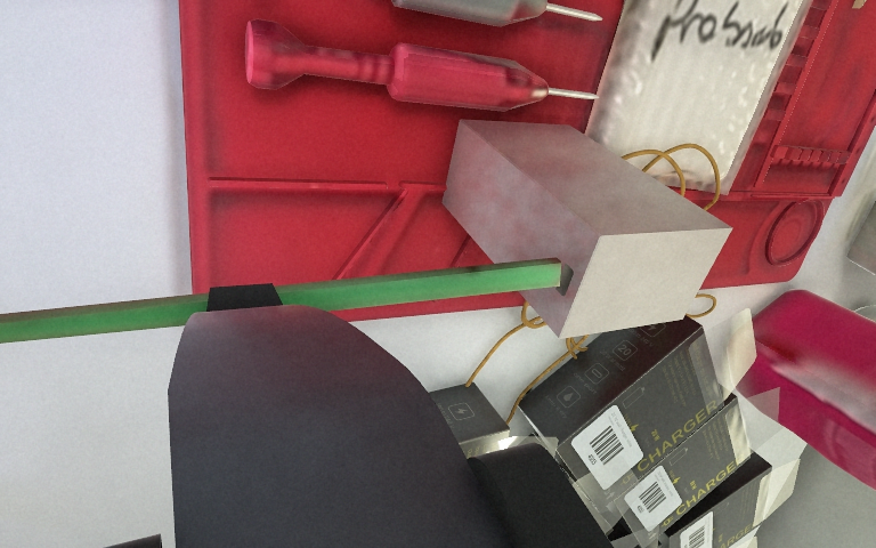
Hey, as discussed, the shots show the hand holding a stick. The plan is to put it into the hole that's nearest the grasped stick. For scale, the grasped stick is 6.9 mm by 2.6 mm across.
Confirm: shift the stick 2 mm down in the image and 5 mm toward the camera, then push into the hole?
Not yet. That move goes the wrong way. Turn the stick 5° clockwise, as seen from its rear end. Move the stick 2 mm down in the image and 5 mm away from the camera. Then slide it straight in.

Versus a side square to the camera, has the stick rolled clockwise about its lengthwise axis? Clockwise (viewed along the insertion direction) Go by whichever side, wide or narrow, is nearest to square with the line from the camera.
Yes

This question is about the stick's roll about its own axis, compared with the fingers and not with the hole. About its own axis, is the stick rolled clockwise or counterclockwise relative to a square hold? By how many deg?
6° counterclockwise
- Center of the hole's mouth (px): (564, 280)
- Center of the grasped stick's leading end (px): (561, 273)
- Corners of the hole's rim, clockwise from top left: (565, 262), (574, 271), (564, 298), (555, 289)
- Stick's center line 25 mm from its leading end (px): (470, 282)
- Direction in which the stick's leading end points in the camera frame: [0.90, -0.08, 0.43]
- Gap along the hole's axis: 5 mm
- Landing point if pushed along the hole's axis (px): (578, 271)
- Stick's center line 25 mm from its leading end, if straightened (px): (469, 282)
